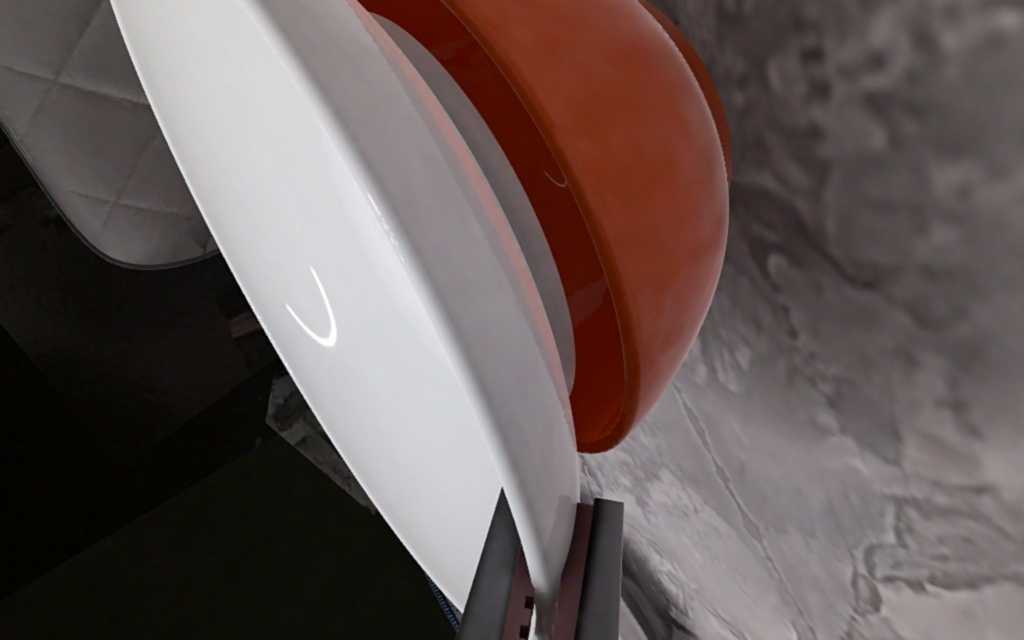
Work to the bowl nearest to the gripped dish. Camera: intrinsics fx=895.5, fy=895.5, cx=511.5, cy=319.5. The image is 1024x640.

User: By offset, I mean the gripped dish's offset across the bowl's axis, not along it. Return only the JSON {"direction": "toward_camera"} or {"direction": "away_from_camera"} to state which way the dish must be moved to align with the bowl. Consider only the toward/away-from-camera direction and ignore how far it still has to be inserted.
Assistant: {"direction": "away_from_camera"}
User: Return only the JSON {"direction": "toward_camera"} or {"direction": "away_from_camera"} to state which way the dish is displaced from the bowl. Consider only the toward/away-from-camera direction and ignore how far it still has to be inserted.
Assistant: {"direction": "toward_camera"}
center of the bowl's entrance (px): [449, 220]
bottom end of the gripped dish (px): [441, 226]
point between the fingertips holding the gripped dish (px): [556, 537]
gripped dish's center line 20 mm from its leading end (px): [354, 271]
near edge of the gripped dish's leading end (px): [521, 182]
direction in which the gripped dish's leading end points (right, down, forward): [0.81, -0.48, 0.34]
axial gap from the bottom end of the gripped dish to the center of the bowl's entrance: 4.0 mm
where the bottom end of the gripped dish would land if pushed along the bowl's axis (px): [457, 217]
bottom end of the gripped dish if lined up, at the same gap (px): [433, 229]
